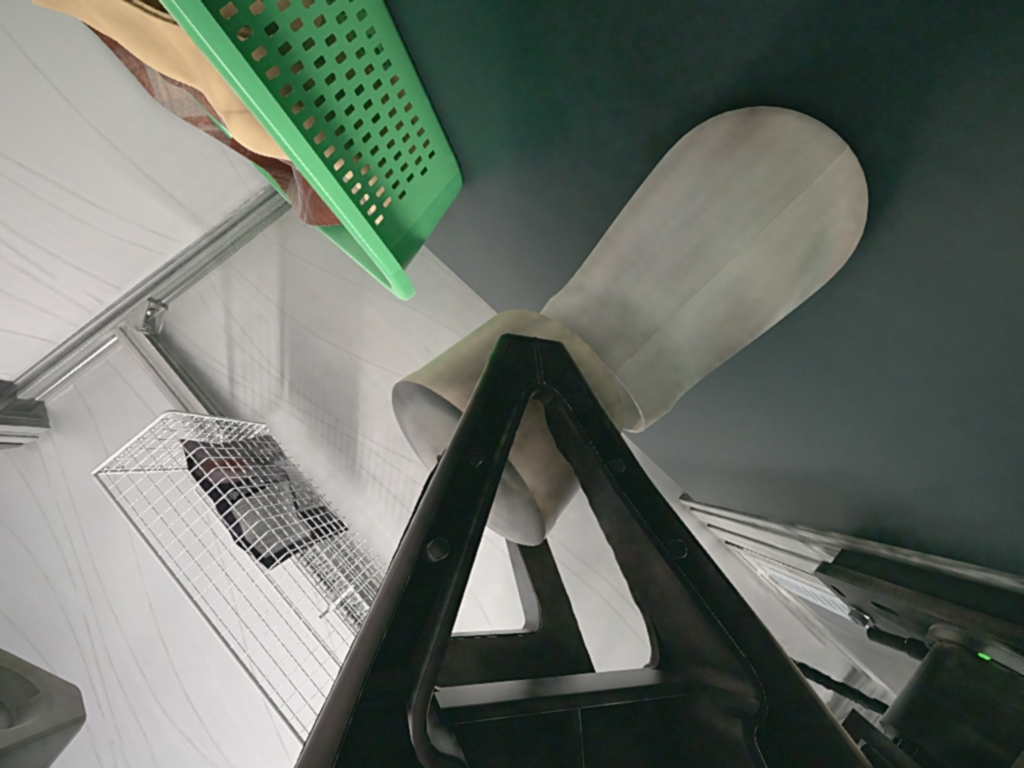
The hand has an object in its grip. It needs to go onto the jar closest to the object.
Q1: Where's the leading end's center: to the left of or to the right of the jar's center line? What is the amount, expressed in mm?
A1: Left, 6.3 mm
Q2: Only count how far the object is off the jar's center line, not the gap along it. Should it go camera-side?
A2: No.
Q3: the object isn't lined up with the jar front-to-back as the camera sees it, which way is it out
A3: forward, toward the camera
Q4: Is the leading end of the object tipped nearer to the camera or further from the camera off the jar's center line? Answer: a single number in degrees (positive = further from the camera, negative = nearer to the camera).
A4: 23
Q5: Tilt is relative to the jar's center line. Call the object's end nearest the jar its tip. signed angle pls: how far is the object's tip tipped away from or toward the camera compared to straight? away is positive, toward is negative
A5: +23°
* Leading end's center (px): (544, 387)
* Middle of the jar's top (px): (582, 379)
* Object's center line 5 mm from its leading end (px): (534, 397)
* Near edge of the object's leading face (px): (585, 342)
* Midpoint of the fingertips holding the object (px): (501, 396)
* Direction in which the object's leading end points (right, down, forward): [0.64, -0.57, 0.51]
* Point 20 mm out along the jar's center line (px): (537, 425)
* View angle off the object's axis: 56 degrees
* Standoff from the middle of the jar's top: 11.3 mm
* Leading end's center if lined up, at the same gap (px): (557, 405)
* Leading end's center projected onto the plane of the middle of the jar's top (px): (571, 360)
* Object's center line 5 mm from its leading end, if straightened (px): (532, 399)
